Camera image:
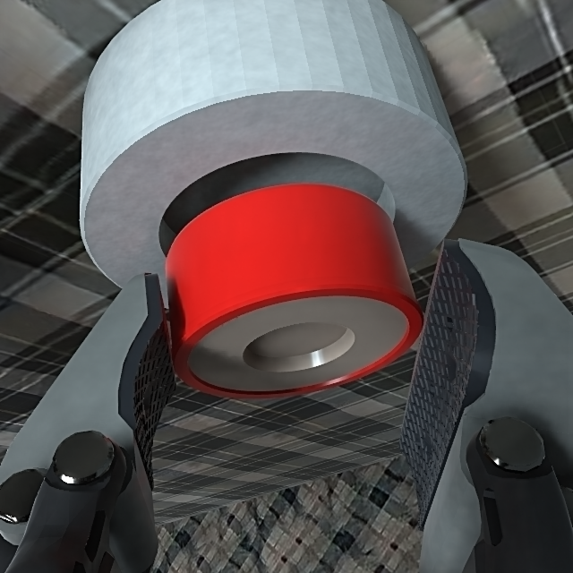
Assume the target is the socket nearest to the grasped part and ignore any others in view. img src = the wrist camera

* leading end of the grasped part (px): (280, 254)
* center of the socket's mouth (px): (278, 232)
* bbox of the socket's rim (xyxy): [159, 152, 394, 291]
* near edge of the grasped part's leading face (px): (269, 182)
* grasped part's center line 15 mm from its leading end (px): (291, 311)
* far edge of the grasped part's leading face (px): (288, 305)
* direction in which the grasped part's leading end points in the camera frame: [-0.17, -0.86, 0.49]
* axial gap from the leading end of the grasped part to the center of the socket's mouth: 3.2 mm
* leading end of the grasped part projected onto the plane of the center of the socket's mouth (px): (278, 242)
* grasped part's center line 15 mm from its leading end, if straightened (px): (289, 312)

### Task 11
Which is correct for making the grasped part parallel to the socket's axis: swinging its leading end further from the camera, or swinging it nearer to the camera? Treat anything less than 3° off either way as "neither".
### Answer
neither

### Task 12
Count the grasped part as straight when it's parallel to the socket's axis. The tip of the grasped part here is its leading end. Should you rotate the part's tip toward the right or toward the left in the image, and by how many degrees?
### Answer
Toward the right, 2°

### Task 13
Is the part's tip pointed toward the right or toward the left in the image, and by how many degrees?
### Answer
Toward the left, 2°

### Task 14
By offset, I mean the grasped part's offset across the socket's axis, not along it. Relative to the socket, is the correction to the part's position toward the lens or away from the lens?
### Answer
Toward the lens

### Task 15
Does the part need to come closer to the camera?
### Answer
Yes.
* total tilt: 2°
